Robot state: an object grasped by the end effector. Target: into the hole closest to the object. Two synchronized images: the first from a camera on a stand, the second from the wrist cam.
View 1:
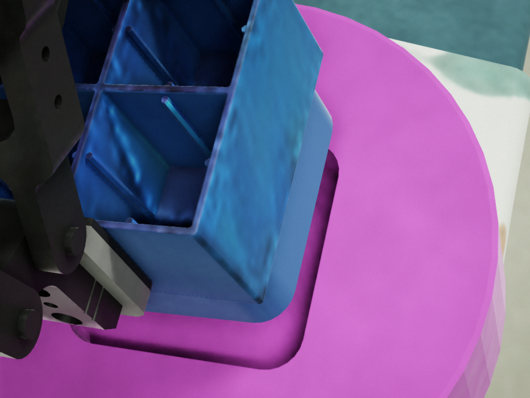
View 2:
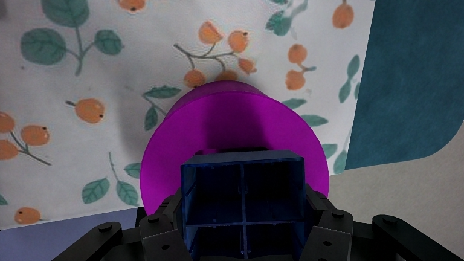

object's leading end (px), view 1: (203, 203)
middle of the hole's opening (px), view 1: (203, 241)
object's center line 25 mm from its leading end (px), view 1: (160, 155)
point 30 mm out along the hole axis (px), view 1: (168, 188)
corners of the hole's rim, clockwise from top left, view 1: (123, 124), (345, 145), (295, 375), (59, 338)
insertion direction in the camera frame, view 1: [0.22, 0.43, 0.88]
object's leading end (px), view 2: (242, 192)
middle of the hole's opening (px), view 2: (233, 186)
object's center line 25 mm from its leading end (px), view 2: (243, 203)
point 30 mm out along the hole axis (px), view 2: (233, 205)
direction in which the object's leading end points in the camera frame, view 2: [0.03, -0.03, 1.00]
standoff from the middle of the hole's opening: 8.2 mm
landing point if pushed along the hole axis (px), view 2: (242, 187)
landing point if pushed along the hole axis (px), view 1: (212, 217)

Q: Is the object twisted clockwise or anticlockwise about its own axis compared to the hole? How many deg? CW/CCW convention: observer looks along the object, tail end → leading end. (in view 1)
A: 1° clockwise

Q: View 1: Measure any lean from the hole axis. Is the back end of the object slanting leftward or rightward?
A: It slants leftward.

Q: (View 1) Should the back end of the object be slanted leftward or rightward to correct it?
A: It should be slanted rightward.

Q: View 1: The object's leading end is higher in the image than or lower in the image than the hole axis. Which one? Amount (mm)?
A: 6.2 mm higher

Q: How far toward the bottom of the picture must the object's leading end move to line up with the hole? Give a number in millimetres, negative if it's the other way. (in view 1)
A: 6.2

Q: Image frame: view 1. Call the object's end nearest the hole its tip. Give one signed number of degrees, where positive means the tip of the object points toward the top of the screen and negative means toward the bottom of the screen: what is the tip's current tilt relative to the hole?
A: -2
